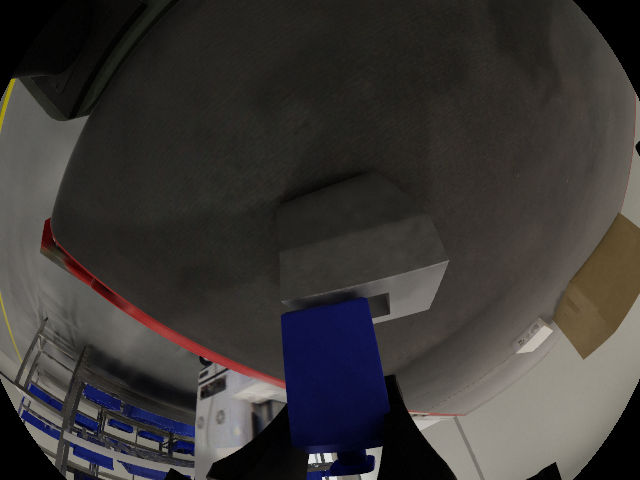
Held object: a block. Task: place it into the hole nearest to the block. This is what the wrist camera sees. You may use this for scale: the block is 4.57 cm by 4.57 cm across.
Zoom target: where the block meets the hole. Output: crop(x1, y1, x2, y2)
crop(140, 160, 460, 480)
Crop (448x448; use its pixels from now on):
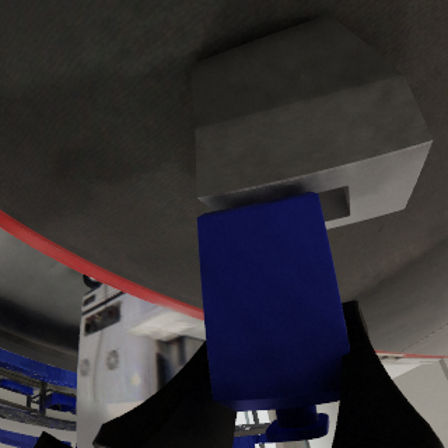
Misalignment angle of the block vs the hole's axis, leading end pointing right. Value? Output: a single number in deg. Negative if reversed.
-1
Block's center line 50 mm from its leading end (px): (285, 337)
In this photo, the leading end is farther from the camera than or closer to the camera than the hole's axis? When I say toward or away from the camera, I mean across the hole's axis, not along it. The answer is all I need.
Closer
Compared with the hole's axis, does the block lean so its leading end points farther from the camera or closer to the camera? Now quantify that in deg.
Farther, 1°
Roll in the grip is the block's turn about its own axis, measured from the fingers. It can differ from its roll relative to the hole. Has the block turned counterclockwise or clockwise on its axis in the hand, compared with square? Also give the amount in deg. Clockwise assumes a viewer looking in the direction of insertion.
Clockwise, 10°
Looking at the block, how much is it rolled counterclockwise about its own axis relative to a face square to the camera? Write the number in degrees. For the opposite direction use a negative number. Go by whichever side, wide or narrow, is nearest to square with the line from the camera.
9
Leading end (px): (267, 219)
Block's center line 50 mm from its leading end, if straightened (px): (283, 337)
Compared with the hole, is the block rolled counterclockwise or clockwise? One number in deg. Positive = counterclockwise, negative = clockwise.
-2
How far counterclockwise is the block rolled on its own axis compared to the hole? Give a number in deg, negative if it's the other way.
-2
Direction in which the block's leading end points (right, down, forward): [-0.12, -0.79, 0.60]
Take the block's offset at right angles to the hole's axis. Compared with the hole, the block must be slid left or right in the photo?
Right
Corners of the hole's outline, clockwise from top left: (237, 210), (348, 185), (350, 215), (264, 234)
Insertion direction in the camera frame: [-0.11, -0.80, 0.58]
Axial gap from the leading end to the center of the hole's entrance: 5.4 mm
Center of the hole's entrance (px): (300, 214)
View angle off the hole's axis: 73°
